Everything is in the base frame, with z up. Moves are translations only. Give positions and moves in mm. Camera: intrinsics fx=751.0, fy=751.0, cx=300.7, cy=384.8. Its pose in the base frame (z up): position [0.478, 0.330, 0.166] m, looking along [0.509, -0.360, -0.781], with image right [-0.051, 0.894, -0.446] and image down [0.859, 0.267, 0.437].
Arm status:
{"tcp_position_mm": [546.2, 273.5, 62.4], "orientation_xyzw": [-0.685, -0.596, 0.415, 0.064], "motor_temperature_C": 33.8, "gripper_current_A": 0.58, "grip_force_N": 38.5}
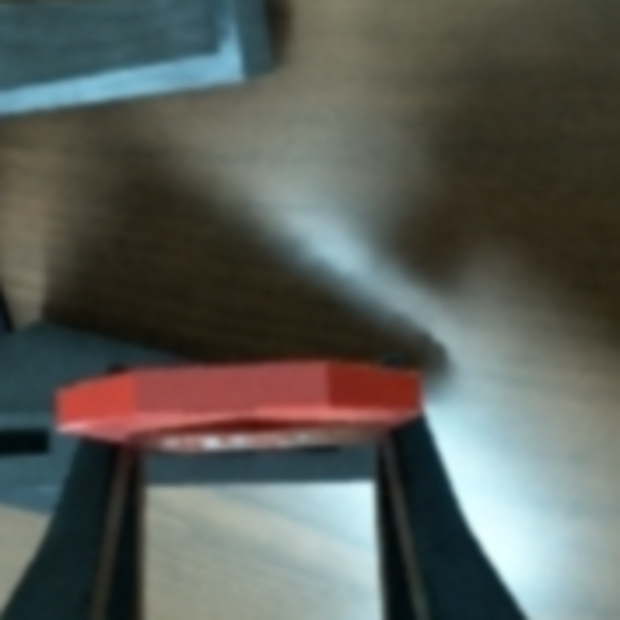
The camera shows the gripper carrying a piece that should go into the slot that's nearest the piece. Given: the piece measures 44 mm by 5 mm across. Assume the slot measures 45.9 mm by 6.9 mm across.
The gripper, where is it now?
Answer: [546.2, 273.5, 62.4]

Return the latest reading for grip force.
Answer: 38.5 N

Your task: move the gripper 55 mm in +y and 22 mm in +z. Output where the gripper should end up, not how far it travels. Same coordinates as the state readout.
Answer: [546.2, 328.5, 84.4]

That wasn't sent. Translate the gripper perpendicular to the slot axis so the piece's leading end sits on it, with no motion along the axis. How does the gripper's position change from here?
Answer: [0.6, -4.5, 2.9]
